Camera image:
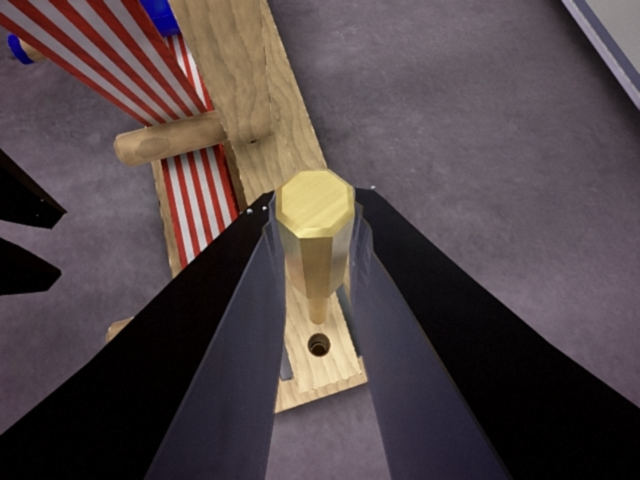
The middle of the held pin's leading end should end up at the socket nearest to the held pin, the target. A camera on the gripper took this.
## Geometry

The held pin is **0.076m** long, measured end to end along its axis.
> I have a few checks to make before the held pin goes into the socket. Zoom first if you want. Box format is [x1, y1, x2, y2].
[270, 250, 390, 370]
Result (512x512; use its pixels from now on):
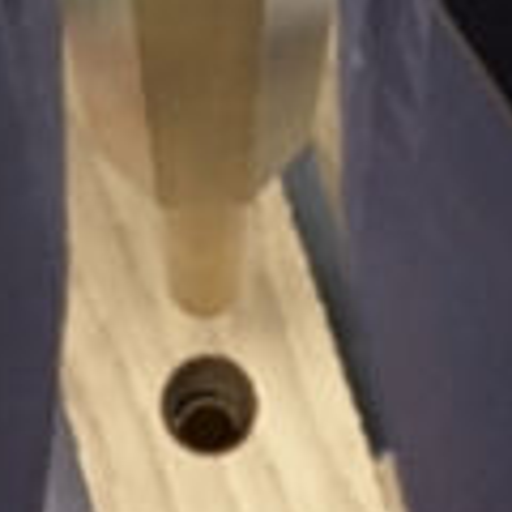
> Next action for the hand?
Swing the held pin's tail end 4 degrees toward the bottom of the picture, pivoting on its lower end. Move the held pin 8.6 mm toward the bottom of the picture. Then guide it straight in.
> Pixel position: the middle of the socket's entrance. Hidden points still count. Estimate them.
[210, 404]
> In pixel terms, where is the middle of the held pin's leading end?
[205, 283]
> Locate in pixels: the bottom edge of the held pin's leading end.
[204, 322]
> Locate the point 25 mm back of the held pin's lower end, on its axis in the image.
[202, 194]
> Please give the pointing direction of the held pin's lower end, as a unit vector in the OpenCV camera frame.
[0.00, 0.41, 0.91]
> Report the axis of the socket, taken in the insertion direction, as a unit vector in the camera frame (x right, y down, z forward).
[-0.01, 0.34, 0.94]
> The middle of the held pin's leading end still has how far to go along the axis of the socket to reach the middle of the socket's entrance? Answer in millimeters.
Hard to tell when looking along the axis: roughly 0 to 12 mm. A look from the side would help.
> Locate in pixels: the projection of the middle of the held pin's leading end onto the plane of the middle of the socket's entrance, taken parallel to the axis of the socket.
[204, 294]
